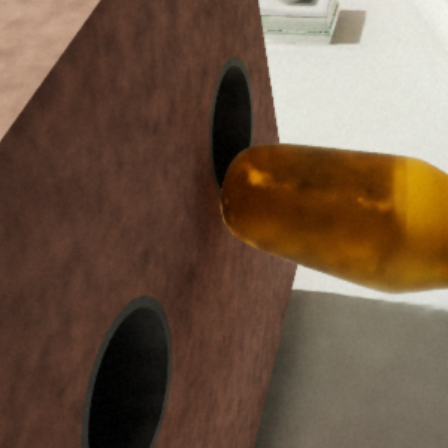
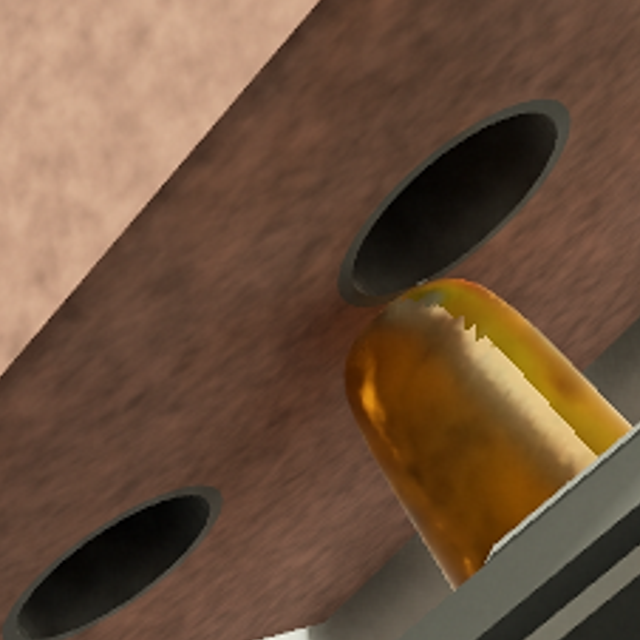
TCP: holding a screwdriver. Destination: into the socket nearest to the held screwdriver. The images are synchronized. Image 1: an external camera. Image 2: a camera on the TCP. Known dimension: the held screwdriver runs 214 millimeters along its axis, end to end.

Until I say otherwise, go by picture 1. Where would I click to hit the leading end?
(226, 186)
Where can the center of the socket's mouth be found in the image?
(233, 131)
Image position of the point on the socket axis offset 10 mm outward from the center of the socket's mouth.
(282, 135)
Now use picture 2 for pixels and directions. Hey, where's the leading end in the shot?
(389, 310)
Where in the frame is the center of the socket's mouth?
(455, 207)
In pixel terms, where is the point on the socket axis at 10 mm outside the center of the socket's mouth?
(517, 281)
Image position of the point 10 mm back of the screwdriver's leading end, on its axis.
(449, 385)
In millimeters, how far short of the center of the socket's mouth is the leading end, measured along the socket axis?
1.7 mm
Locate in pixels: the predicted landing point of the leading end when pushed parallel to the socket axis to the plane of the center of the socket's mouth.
(379, 297)
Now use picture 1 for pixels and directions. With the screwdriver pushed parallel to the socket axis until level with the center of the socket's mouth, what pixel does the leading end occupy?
(217, 185)
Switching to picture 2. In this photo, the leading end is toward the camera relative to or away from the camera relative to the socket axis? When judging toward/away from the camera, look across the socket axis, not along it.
away
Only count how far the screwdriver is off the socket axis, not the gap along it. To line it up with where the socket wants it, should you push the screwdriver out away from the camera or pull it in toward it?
Pull in
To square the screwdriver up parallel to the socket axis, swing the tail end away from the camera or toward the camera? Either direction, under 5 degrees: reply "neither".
toward
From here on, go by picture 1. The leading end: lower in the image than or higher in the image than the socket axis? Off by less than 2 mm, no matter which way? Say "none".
lower
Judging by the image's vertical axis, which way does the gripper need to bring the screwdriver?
Up
